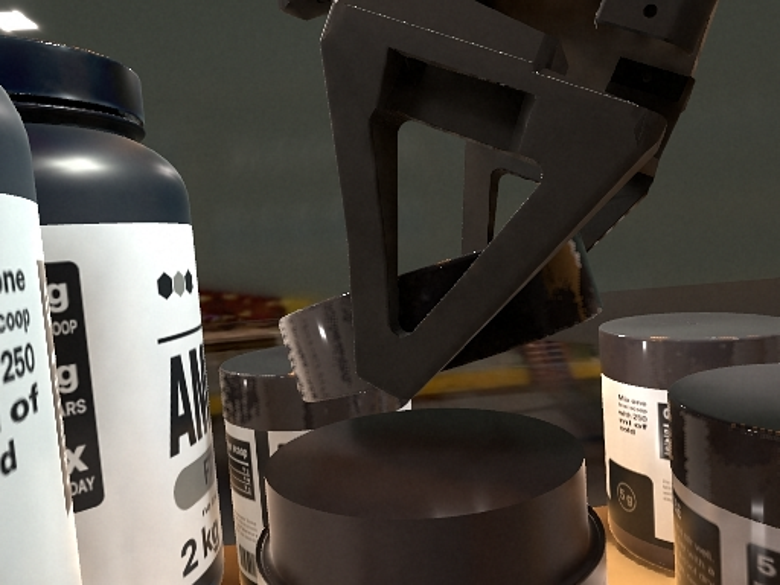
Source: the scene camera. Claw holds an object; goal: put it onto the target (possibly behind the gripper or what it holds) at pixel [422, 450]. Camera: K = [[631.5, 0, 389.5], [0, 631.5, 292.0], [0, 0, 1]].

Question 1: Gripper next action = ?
Tilt the object's top 13.3 deg right and 6.0 deg closer to the camera, pivoting on its leading end. Move the object 9.6 mm left and 23.3 mm closer to the camera. Then push it straight on.
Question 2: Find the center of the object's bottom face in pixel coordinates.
(449, 352)
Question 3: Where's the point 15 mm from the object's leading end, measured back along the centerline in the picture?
(434, 304)
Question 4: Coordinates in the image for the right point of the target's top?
(580, 441)
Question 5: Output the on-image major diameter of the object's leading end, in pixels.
316
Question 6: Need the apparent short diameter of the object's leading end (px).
27
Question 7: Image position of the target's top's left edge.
(268, 458)
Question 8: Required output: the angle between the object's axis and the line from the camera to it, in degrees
85.4
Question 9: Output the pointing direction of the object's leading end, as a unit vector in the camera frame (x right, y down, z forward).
[0.29, 0.96, -0.04]
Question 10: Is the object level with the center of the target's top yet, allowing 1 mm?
no
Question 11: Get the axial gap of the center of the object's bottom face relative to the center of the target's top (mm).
21.8
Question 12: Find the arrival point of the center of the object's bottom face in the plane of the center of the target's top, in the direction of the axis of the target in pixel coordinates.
(454, 423)
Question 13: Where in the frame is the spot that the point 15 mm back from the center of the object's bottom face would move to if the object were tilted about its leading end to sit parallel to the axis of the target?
(446, 303)
